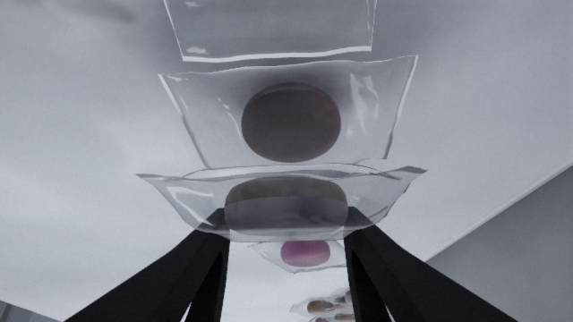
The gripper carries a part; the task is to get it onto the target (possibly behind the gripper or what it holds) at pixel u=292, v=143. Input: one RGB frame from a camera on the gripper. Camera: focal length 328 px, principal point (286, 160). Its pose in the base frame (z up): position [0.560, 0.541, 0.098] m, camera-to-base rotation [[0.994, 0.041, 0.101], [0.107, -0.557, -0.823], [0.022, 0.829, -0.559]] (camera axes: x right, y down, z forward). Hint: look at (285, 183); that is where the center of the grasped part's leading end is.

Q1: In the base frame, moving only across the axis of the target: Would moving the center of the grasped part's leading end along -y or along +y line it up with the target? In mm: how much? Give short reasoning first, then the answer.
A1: Move right ≈ 3.1 mm, along [0.99, 0.13, 0.00]
Move farther from the camera ≈ 5.8 mm, along [0.13, -0.99, 0.00]
y: 3.1 × 0.13 + 5.8 × -0.99 = -5.3 mm
Final answer: -y, 5.3 mm
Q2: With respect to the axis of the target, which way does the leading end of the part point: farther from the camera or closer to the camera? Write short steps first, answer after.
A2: Leading end at (285, 183)
10 mm back along its center line: (285, 211)
If it were straight, that would be at (285, 209)
The difference has a component of 3.4 px farther from the camera
At about 1.28 px/mm, that's 3.4 / 1.28 = 2.7 mm
Its tail end leans asin(2.7 / 10) = 16° that way, so its leading end points closer to the camera
Final answer: Closer
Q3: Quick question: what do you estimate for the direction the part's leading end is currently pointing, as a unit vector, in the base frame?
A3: [-0.03, 0.27, -0.96]
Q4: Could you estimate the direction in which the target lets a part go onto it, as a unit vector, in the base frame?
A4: [0.00, 0.00, -1.00]
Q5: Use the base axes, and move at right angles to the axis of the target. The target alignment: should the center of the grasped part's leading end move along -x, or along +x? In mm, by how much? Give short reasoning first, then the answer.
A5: Move right ≈ 3.1 mm, along [0.99, 0.13, 0.00]
Move farther from the camera ≈ 5.8 mm, along [0.13, -0.99, 0.00]
x: 3.1 × 0.99 + 5.8 × 0.13 = 3.8 mm
Final answer: +x, 3.8 mm
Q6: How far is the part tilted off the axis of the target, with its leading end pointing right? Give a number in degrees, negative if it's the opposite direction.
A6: 0
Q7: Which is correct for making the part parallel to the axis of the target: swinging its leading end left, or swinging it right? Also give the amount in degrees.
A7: 0 degrees
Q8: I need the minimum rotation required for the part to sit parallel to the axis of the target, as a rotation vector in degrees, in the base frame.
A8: [-15, -2, 0]
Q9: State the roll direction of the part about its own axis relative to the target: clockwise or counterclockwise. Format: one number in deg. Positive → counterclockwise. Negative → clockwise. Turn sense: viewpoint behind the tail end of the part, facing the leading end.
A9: -2
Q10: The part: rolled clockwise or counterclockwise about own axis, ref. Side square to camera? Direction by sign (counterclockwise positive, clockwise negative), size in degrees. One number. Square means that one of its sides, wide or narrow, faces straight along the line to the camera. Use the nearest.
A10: 2
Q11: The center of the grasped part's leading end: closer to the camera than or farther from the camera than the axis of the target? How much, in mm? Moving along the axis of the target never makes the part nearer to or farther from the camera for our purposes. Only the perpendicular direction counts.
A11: Closer, 5.8 mm
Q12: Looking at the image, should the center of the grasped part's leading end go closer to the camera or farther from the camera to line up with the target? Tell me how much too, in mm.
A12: Farther, 5.8 mm
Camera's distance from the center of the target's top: 13.2 cm
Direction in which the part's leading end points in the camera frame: [-0.02, -0.95, 0.32]
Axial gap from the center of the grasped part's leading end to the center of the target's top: 22.0 mm
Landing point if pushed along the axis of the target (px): (284, 134)
